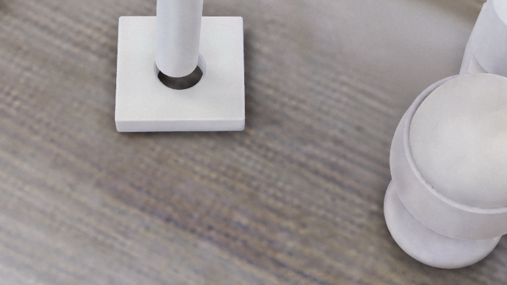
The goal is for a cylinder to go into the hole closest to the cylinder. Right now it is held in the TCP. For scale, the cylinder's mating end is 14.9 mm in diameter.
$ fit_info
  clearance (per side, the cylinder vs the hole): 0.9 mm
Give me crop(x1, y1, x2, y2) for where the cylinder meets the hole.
crop(70, 0, 230, 160)
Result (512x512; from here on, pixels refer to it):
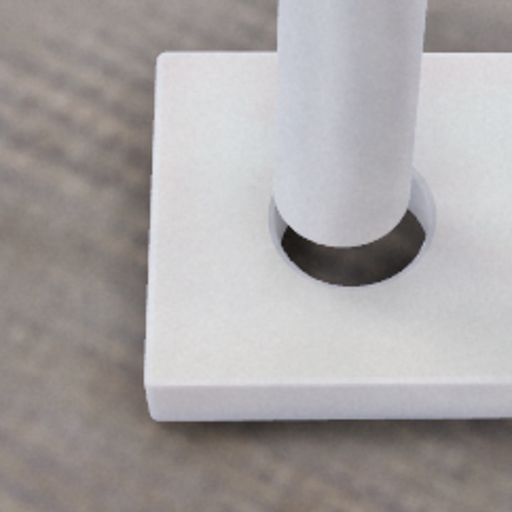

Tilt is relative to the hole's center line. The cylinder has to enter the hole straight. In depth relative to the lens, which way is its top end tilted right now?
Away from the lens

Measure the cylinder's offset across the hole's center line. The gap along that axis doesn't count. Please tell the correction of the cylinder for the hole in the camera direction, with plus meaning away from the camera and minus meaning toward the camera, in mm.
+2.0 mm

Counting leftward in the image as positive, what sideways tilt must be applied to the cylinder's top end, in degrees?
3°

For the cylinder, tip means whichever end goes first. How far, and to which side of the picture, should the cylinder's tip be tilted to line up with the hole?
3° to the right

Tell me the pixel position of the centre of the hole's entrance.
(352, 216)

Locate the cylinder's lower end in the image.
(342, 191)

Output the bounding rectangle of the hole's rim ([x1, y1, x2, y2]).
[275, 150, 429, 284]

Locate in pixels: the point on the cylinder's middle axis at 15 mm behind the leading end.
(344, 111)

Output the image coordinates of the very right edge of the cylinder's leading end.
(410, 190)

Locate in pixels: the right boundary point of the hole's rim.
(430, 212)

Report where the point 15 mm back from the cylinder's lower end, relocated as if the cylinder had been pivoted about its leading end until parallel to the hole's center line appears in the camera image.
(337, 120)

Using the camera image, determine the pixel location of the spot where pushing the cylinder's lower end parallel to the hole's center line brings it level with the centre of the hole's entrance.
(344, 232)
